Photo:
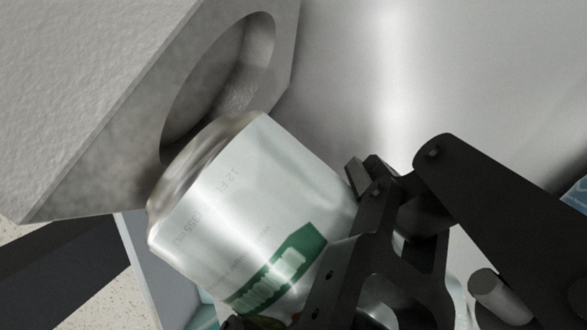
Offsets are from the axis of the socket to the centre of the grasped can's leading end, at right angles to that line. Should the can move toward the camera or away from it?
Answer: toward
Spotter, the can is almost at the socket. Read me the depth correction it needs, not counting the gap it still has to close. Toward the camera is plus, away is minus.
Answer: +2.7 mm
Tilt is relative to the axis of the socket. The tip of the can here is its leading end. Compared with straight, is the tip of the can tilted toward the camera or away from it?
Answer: The tip is tilted 4.2° toward the camera.
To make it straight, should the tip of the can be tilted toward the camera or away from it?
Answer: The tip should be tilted 4.2° away from the camera.
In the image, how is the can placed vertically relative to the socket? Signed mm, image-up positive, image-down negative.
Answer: -27.1 mm
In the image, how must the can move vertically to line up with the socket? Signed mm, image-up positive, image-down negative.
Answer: +27.1 mm
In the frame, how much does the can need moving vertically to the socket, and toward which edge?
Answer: 27.1 mm, toward the top edge
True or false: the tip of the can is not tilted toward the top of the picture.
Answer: False
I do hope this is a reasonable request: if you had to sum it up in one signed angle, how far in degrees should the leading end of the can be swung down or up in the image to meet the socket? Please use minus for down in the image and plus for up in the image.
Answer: -3.4°
